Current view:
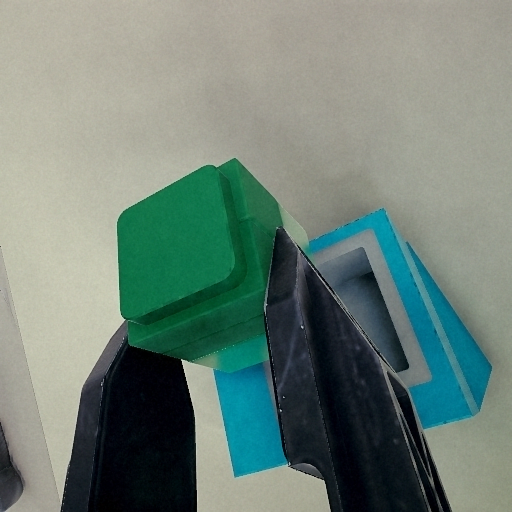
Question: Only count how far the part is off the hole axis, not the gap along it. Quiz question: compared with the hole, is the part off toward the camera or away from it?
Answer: Away from it
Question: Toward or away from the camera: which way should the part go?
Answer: Toward the camera
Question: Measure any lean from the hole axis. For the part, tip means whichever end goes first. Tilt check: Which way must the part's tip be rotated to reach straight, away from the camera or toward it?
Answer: The tip must be rotated 2° away from the camera.
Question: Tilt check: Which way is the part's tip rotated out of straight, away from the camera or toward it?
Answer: The tip is rotated 2° toward the camera.
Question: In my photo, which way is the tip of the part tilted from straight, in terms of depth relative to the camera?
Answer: Toward the camera
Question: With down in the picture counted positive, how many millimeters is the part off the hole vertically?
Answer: -1 mm
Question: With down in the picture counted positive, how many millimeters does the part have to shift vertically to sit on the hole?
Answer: 1 mm
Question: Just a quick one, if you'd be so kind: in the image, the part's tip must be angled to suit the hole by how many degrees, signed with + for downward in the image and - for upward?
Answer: -5°
